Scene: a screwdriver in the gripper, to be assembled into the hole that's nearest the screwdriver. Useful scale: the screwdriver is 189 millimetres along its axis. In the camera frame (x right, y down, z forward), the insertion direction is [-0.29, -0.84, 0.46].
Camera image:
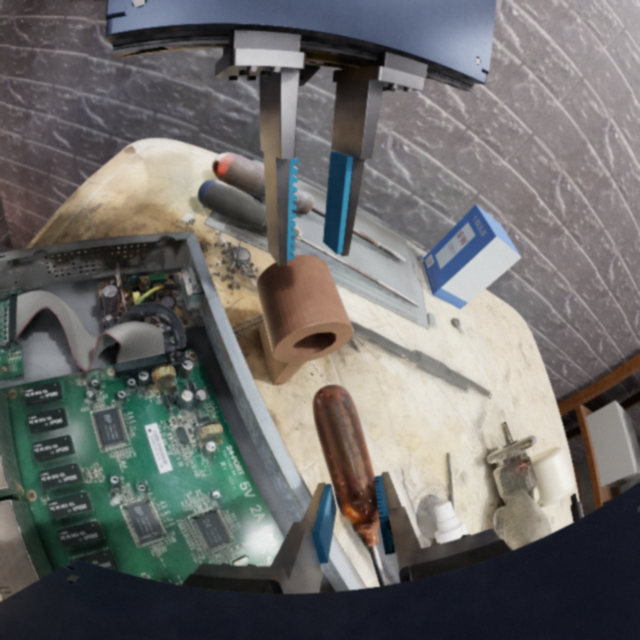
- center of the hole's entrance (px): (314, 344)
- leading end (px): (327, 388)
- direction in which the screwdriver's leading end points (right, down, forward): [-0.22, -0.74, 0.64]
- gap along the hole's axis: 27 mm
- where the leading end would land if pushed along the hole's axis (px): (314, 348)

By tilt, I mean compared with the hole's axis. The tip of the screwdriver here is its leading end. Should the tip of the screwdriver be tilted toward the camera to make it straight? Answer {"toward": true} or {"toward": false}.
{"toward": true}

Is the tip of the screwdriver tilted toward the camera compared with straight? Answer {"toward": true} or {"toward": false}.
{"toward": false}

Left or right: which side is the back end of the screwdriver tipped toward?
Left

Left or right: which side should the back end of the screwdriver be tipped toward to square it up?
Right

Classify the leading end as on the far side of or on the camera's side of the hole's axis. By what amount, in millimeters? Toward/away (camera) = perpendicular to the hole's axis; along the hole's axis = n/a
5 mm to the far side
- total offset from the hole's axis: 5 mm
